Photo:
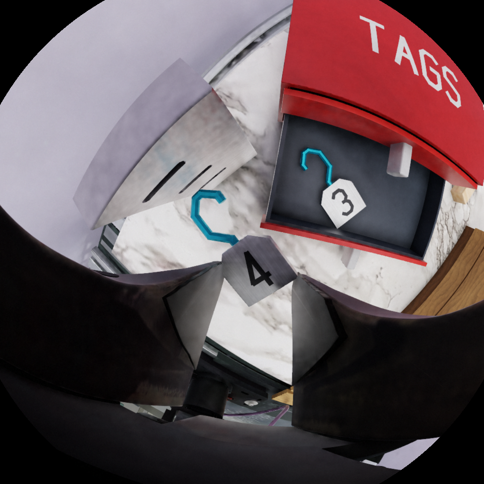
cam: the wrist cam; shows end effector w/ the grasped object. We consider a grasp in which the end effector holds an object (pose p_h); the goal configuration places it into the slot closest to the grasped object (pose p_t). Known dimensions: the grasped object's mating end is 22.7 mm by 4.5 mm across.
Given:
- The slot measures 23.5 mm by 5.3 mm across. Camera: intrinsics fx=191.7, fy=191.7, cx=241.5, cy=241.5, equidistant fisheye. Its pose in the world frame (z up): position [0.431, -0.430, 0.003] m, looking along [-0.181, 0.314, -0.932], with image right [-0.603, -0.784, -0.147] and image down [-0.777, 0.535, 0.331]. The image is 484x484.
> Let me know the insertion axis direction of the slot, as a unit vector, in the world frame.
[1.00, 0.00, 0.00]
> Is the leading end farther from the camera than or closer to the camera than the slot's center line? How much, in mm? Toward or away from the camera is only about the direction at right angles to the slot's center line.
Unclear from this view: somewhere between 0 mm and 11 mm farther. I'd look again from closer, or from another side.
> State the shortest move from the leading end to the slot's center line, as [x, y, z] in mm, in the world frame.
[0.0, -5.9, 5.2]
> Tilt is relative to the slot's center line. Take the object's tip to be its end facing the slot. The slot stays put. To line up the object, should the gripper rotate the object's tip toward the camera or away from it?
Rotate the tip 8° toward the camera.
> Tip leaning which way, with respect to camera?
Away from the camera.
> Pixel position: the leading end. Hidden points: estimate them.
(196, 193)
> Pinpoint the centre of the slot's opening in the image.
(194, 179)
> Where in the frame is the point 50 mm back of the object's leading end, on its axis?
(252, 264)
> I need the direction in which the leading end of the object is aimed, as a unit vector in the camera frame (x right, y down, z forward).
[-0.62, -0.79, -0.05]
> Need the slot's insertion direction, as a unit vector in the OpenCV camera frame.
[-0.60, -0.78, -0.18]
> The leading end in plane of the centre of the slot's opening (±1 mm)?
no
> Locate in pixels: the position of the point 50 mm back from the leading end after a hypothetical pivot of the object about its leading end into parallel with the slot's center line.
(250, 262)
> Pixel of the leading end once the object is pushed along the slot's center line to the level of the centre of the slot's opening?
(190, 186)
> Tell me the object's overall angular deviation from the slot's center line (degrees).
8 deg
